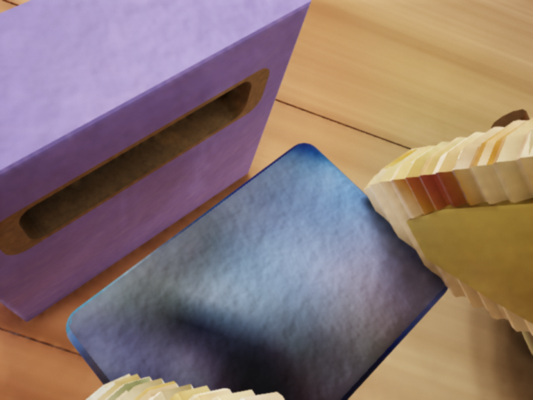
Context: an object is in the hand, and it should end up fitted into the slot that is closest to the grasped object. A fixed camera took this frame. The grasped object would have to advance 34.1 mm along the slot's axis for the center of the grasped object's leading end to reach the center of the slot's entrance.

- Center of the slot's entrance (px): [147, 157]
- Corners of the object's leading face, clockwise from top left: [59, 316], [302, 135], [293, 163], [72, 332]
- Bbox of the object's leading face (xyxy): [59, 135, 302, 332]
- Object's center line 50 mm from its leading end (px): [331, 375]
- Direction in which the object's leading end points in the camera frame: [-0.68, -0.69, 0.25]
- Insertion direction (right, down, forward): [-0.63, -0.75, 0.19]
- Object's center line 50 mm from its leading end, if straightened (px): [319, 383]
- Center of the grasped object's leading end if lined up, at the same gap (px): [212, 238]
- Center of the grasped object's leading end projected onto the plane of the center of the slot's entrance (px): [119, 132]

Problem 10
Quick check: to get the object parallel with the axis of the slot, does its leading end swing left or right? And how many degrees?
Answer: Right, 3.9°

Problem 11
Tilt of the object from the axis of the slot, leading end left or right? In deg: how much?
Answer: Left, 3.9°

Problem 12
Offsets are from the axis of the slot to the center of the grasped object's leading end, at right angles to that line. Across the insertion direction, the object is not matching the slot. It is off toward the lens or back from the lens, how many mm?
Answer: Toward the lens, 26 mm.

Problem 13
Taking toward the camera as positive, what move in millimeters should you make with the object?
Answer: -26 mm

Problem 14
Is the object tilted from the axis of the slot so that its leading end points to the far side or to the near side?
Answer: Far side

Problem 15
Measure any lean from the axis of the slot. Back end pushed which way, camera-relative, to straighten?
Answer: Away from the camera.

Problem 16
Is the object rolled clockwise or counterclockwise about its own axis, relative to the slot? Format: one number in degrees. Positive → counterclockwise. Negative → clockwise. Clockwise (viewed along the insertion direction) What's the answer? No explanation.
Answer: -0.7
